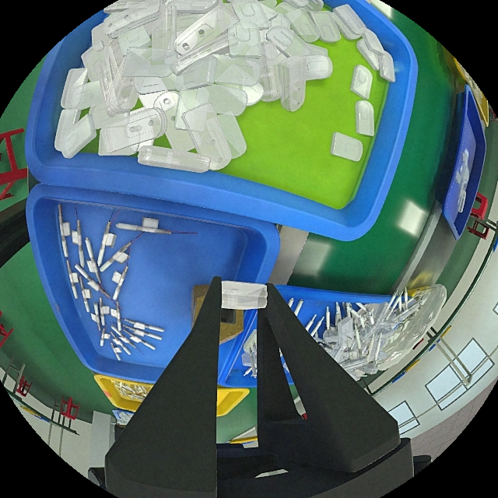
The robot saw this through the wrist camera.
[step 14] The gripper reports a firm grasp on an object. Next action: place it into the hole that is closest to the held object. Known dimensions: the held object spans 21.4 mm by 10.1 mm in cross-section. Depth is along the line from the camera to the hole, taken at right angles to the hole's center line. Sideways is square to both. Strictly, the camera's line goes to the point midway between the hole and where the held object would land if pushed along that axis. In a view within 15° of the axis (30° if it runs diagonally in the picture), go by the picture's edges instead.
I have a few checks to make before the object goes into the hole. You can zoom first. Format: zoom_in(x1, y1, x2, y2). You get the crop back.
zoom_in(140, 200, 290, 350)
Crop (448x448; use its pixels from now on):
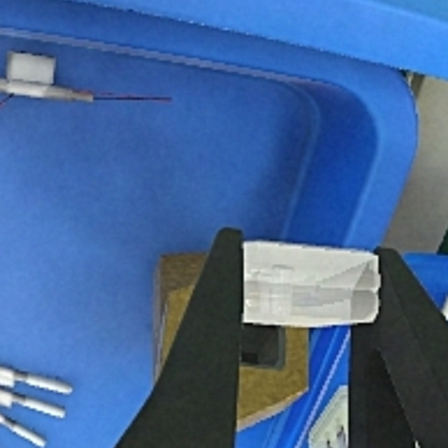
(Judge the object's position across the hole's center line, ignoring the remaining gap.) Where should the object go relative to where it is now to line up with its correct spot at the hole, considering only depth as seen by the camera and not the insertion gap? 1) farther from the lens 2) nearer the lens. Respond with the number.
1
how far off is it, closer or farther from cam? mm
closer, 3 mm
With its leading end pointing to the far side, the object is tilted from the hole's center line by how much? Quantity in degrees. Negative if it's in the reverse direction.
19
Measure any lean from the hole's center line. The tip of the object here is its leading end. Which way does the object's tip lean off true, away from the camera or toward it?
Away
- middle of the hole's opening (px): (237, 341)
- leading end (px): (264, 301)
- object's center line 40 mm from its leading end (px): (300, 285)
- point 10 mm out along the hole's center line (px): (244, 329)
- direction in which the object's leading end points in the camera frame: [-0.24, 0.32, 0.92]
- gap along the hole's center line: 36 mm
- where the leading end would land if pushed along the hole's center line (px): (234, 350)
